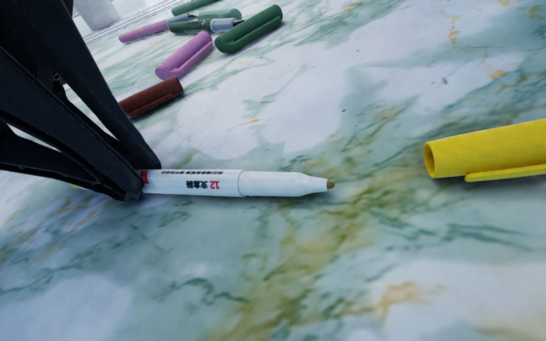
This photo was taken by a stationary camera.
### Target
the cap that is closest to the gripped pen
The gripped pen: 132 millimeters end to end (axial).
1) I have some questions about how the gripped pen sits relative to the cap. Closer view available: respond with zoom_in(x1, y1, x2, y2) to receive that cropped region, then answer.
zoom_in(240, 40, 520, 320)
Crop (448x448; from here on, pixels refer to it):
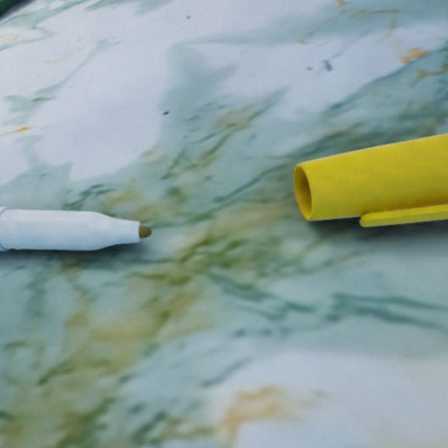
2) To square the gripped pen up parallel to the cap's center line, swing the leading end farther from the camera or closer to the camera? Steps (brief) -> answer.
If it were straight, the gripped pen would be seen about 93° from end-on
It's seen about 101° from end-on
Its rear end leans 101 - 93 = 8° farther from the camera, so its leading end points closer to the camera
Answer: Farther
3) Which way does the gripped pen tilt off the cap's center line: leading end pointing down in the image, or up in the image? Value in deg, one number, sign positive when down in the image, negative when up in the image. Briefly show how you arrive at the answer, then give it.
Leading end at (151, 232)
30 mm back along its center line: (17, 229)
If it were straight, that would be at (11, 252)
The difference has a component of 22.6 px up in the image
At about 4.54 px/mm, that's 22.6 / 4.54 = 5.0 mm
Its rear end leans asin(5.0 / 30) = 10° that way, so its leading end points down in the image
Answer: +10
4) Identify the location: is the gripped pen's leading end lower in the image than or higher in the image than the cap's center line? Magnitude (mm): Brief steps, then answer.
Leading end at (151, 232), cap at (302, 192)
Gap along the axis ≈ 27.4 mm
Pushed straight in, it lands at (306, 209)
Its miss has a component of 17.6 px down in the image
Scale that way ≈ 5.57 px/mm
Offset = 17.6 / 5.57 = 3.2 mm
Answer: 3.2 mm lower
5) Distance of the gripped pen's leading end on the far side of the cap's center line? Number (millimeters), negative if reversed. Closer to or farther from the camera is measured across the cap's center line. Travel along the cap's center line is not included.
-0.2
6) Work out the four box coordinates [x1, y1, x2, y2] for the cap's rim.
[294, 166, 311, 217]
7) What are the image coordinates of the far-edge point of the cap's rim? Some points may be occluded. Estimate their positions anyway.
(295, 193)
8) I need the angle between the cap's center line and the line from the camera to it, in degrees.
76
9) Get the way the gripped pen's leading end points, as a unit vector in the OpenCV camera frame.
[0.91, 0.00, -0.41]
